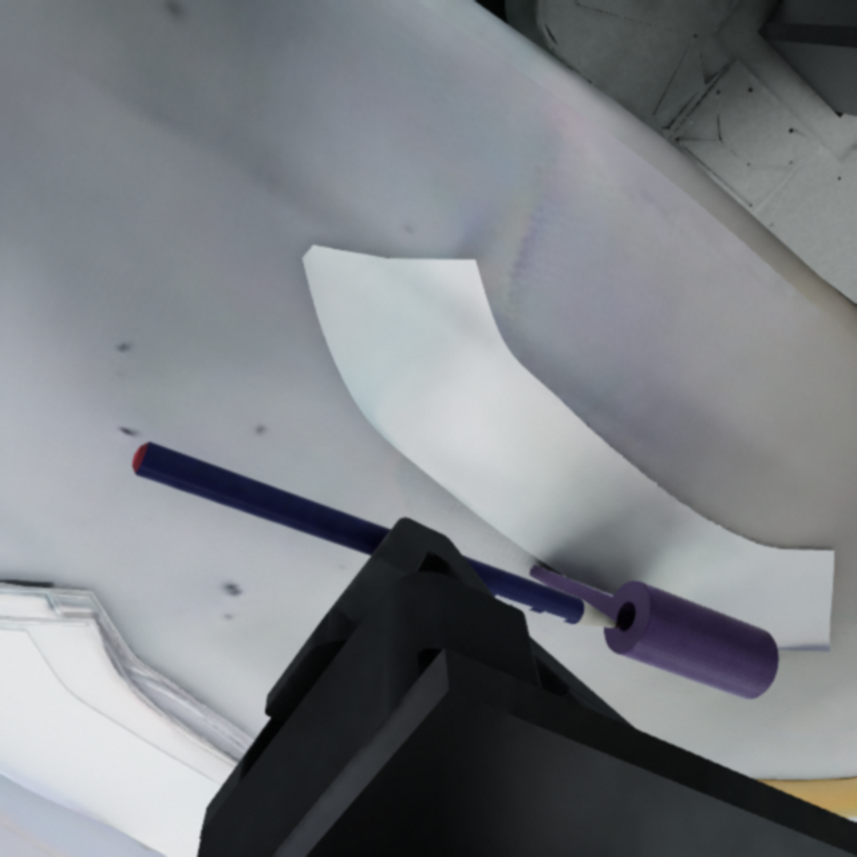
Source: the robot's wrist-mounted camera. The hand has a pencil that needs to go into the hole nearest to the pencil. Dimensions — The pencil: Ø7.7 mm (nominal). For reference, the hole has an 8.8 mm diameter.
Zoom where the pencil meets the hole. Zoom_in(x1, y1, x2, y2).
zoom_in(490, 530, 650, 690)
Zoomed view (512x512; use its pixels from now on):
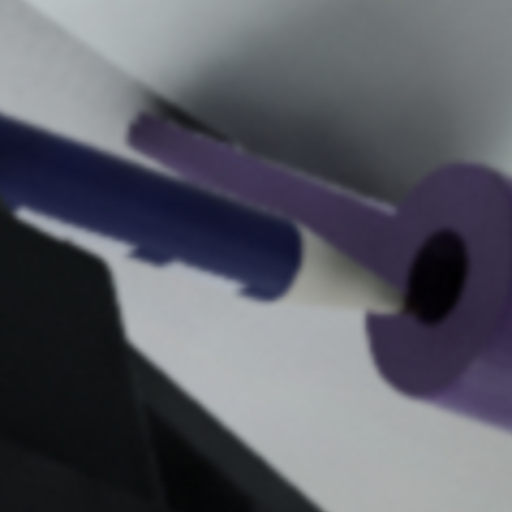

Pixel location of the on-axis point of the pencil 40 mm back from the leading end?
[70, 187]

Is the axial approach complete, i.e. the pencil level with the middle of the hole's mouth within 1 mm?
Yes

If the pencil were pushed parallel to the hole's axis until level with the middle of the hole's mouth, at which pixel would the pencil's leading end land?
[425, 312]

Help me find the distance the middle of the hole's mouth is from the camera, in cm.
23.5 cm

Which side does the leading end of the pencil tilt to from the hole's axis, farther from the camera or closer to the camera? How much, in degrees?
Farther, 10°

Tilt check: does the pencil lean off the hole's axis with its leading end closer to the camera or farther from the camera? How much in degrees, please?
Farther, 10°

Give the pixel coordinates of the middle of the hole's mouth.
[436, 276]

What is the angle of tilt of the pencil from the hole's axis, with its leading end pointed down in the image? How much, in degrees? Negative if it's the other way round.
0

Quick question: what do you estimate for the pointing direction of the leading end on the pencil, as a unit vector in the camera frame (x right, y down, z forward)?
[0.83, 0.36, 0.42]

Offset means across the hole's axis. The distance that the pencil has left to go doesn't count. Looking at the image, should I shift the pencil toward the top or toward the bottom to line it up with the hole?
Shift it toward the top of the image.

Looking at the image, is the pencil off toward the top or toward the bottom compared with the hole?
It's off toward the bottom of the image.

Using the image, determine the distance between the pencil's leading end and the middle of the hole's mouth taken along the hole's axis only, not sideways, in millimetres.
0 mm
